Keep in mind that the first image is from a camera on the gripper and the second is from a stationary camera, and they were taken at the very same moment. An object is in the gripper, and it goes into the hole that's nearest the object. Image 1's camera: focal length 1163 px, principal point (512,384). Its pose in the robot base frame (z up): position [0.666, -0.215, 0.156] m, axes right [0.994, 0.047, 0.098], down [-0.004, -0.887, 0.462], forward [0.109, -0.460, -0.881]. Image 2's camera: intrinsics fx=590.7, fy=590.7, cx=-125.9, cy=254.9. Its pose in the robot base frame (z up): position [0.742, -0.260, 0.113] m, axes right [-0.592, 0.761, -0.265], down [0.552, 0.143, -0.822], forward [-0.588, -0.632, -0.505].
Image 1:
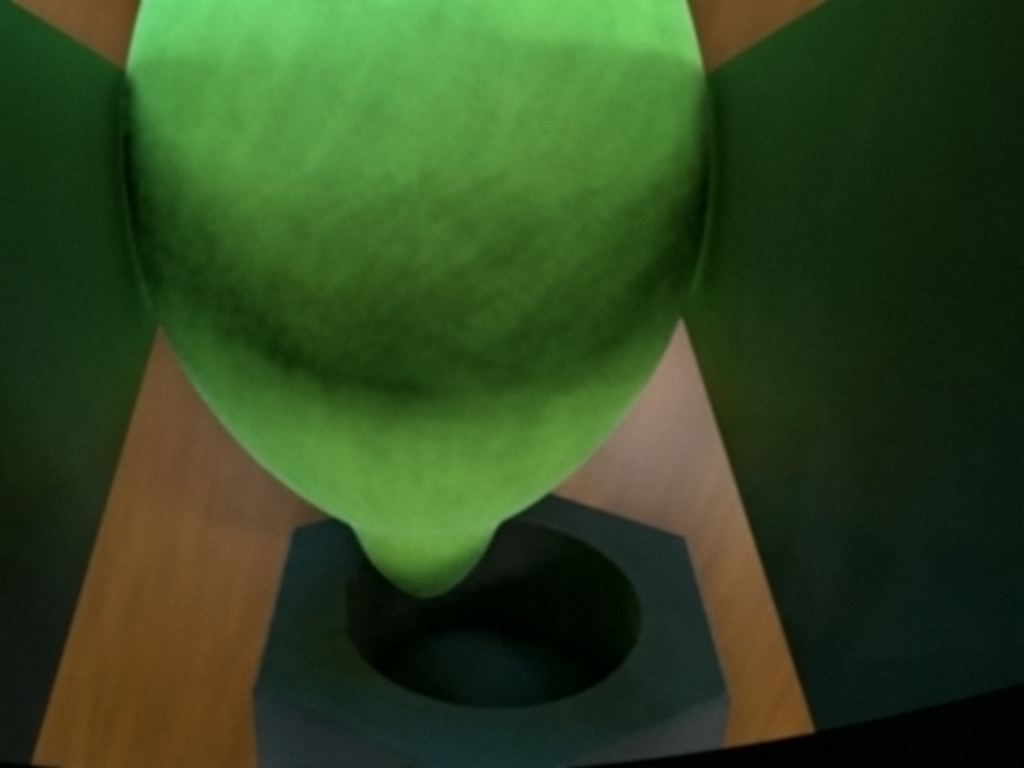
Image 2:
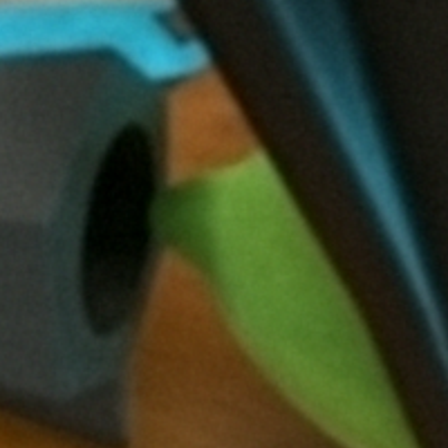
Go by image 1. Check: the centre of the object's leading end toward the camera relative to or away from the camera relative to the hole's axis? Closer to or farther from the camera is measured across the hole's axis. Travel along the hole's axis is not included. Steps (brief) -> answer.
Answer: Image 1: leading end at (426,593), hole at (492,603)
Image 2: leading end at (150,207), hole at (122,232)
Let g be the gap along the axis, d the offset away from image 1's camera, and s the offset to the right in image 1
s ≈ -6.3 mm
In image 1 it looks 0.6 mm out along the axis: 0.79 g + 0.62 d + 0.02 s = 0.6
In image 2 it looks -3.7 mm across the axis (down is positive): 0.87 d + 0.5 s = -3.7
Solving: g = 1.4 mm, d = -0.6 mm
So: Toward
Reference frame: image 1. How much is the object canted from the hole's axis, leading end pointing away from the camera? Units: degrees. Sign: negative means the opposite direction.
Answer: -9
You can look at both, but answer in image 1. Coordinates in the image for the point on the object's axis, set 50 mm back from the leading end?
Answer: (418,36)
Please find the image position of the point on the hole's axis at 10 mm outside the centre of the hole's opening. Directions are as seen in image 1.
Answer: (496,515)
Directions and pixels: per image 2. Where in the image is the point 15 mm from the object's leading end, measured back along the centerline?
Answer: (280,234)
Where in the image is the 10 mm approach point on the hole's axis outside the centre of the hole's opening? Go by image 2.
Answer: (208,242)
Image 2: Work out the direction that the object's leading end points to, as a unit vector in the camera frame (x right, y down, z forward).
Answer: [-0.81, -0.26, 0.53]
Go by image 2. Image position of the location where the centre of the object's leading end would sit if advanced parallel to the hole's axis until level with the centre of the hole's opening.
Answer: (138,206)
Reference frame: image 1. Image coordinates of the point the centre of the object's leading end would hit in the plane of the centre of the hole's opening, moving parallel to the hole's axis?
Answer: (426,605)
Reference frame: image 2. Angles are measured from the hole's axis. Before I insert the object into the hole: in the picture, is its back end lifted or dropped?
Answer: Dropped
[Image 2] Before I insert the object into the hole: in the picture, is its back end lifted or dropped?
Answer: Dropped
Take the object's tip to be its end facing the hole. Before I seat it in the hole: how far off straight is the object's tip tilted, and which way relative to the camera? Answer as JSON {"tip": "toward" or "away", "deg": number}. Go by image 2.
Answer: {"tip": "toward", "deg": 6}
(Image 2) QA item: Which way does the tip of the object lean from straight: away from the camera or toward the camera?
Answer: The tip leans 6° toward the camera.
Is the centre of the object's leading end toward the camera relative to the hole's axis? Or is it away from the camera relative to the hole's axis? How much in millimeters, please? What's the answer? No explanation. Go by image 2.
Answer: Away, 5.2 mm
